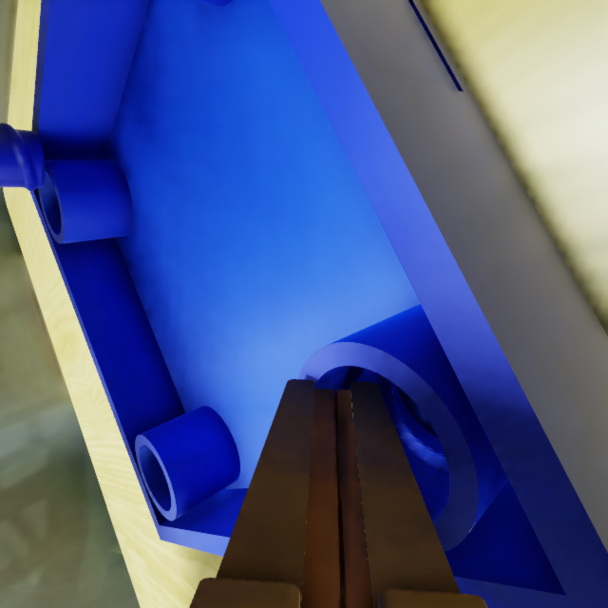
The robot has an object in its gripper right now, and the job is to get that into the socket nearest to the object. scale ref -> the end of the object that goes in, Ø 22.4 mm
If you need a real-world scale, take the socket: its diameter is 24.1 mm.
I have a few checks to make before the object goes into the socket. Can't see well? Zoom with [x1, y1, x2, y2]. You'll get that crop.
[0, 50, 260, 310]
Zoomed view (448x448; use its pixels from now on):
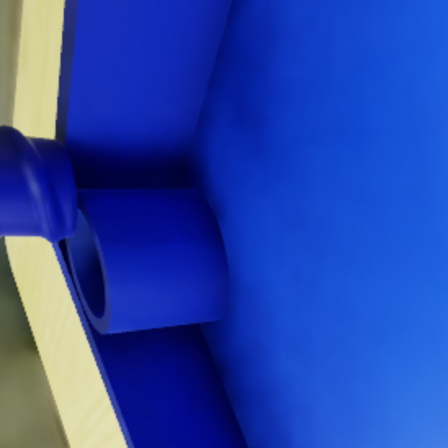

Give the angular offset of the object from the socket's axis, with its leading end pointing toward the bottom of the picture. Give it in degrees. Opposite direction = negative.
3.9

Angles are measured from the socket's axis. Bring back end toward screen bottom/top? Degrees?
Toward screen bottom, 3.9°

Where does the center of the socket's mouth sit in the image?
[86, 263]

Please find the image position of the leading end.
[64, 190]

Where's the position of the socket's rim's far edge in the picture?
[73, 262]

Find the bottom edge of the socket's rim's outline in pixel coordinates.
[98, 319]

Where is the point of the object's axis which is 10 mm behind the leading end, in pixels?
[8, 186]

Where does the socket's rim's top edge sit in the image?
[73, 205]

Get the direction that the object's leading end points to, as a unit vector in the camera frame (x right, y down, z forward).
[0.72, -0.17, 0.68]

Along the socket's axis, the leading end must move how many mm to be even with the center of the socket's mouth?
0.8 mm

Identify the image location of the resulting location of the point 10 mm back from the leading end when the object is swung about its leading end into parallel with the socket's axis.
[9, 190]

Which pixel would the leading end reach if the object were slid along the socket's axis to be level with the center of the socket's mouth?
[69, 190]

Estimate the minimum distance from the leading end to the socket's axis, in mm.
15.7
